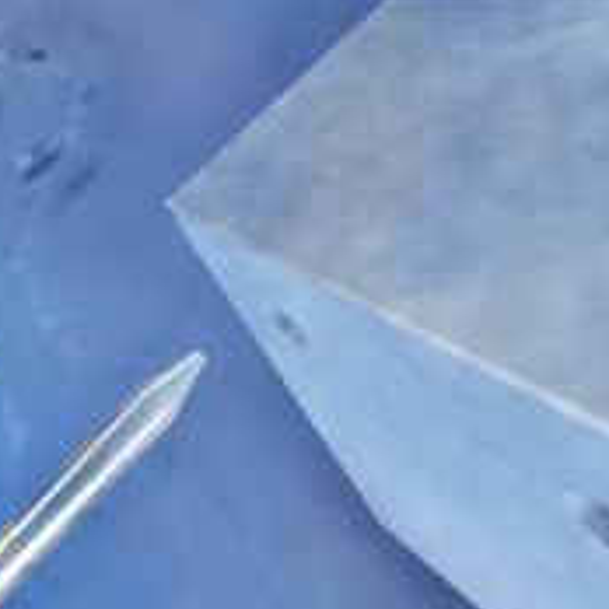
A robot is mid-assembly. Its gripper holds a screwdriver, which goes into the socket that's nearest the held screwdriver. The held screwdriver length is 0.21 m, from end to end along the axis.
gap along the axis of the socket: 7.7 mm
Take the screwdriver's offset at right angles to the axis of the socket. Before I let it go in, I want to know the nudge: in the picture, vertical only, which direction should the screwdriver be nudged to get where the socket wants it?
Down
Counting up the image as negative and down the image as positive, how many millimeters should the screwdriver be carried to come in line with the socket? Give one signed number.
+3.5 mm
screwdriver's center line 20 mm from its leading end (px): (86, 473)
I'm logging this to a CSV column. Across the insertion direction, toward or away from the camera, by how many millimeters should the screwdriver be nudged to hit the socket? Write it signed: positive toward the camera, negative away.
7.2
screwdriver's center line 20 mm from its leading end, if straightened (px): (76, 466)
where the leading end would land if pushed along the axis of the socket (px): (250, 309)
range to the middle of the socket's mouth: 7.9 cm
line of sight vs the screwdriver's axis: 89°
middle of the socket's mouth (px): (283, 323)
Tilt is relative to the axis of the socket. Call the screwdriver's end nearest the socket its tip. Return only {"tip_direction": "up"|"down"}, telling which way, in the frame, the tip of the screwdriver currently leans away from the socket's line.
{"tip_direction": "up"}
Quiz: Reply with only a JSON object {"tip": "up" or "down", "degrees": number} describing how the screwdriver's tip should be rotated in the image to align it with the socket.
{"tip": "down", "degrees": 4}
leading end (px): (201, 354)
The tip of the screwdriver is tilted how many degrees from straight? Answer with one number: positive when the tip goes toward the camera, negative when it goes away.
+6°
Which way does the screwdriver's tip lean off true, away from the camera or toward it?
Toward
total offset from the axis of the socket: 8.1 mm
